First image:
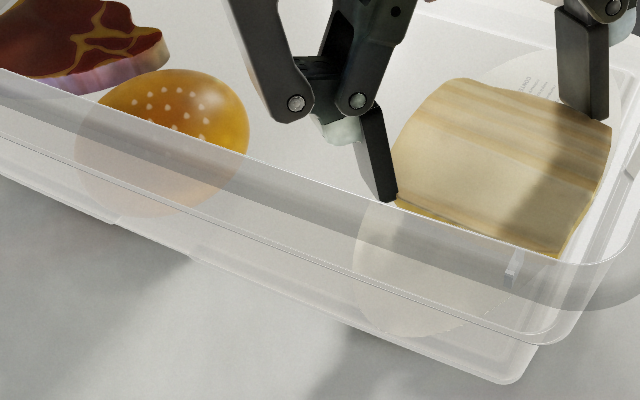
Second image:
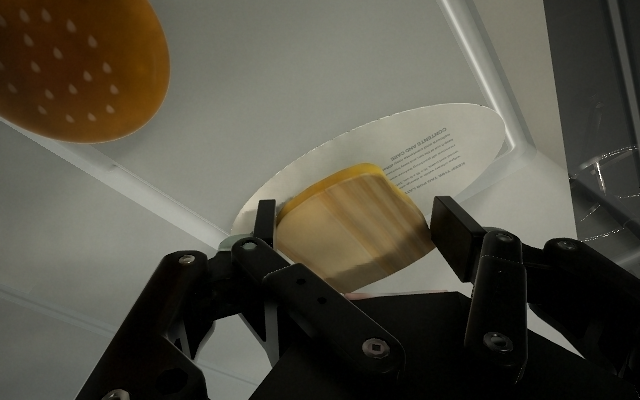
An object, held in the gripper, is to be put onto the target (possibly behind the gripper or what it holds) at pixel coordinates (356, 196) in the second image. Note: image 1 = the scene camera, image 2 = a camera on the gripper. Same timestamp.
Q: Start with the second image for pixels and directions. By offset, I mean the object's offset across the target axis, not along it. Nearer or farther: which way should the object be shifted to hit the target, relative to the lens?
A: Nearer

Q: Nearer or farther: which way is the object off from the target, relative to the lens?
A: Farther

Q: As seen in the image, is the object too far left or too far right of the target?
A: Too far left

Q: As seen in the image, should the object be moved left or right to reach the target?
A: Right

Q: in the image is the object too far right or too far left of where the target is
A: too far left
